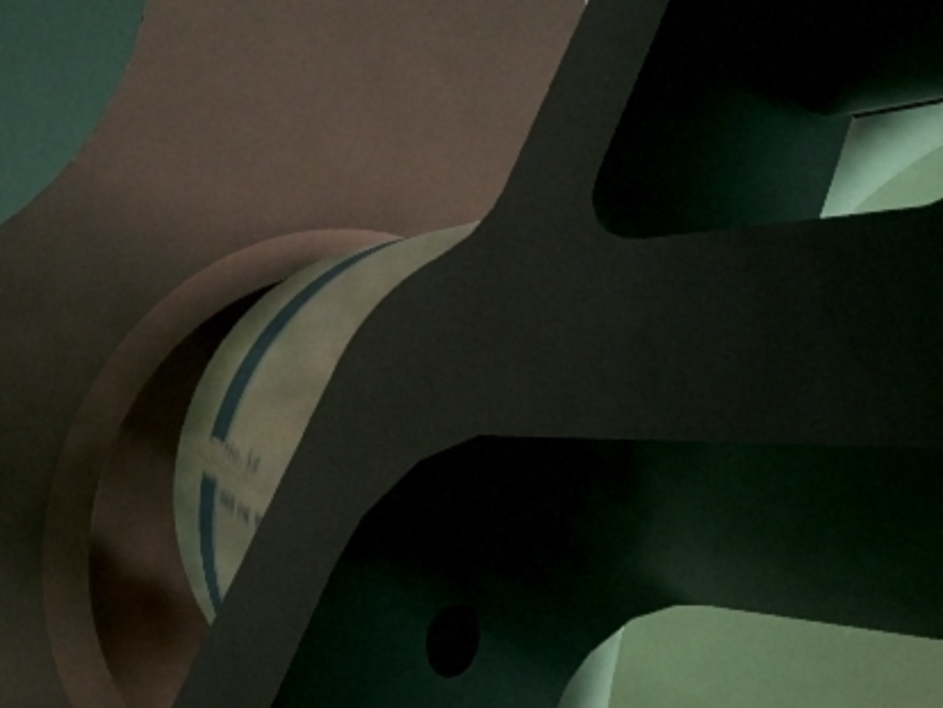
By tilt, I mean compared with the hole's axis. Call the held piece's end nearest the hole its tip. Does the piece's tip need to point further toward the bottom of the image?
Yes

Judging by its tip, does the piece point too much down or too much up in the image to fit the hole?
up

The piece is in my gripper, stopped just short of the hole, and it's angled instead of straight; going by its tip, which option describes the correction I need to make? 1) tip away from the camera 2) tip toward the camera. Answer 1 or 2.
2

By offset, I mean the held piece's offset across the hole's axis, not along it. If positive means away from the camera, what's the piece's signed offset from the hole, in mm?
+2.7 mm

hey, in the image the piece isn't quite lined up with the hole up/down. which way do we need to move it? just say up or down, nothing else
down

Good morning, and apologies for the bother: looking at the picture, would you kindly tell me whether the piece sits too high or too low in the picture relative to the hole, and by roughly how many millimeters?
Too high, by 7.7 mm

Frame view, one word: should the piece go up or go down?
down
